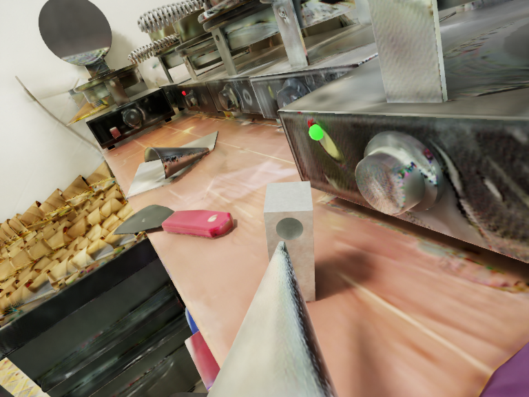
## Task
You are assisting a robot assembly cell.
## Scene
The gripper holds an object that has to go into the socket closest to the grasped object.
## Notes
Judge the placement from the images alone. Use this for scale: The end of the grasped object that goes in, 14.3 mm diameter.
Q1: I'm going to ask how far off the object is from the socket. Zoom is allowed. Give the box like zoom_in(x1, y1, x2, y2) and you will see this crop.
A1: zoom_in(220, 190, 380, 350)
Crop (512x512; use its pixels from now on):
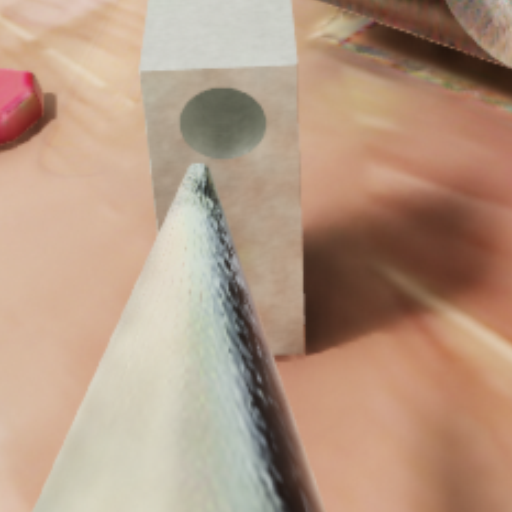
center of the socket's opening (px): (222, 124)
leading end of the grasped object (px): (199, 165)
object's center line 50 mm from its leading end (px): (188, 396)
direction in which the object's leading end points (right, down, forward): [0.07, -0.48, 0.88]
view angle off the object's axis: 36°
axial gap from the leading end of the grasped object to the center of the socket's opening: 19.0 mm
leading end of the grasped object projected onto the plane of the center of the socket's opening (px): (201, 103)

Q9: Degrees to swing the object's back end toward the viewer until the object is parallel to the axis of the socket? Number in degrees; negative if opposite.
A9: -1

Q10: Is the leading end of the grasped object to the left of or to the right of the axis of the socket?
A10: left

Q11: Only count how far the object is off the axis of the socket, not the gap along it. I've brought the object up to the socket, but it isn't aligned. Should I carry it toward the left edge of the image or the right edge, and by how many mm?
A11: The right edge, 4.0 mm

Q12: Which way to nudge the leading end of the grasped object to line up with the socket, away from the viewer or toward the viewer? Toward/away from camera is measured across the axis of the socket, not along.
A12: away

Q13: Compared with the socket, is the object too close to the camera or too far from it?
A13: Too close
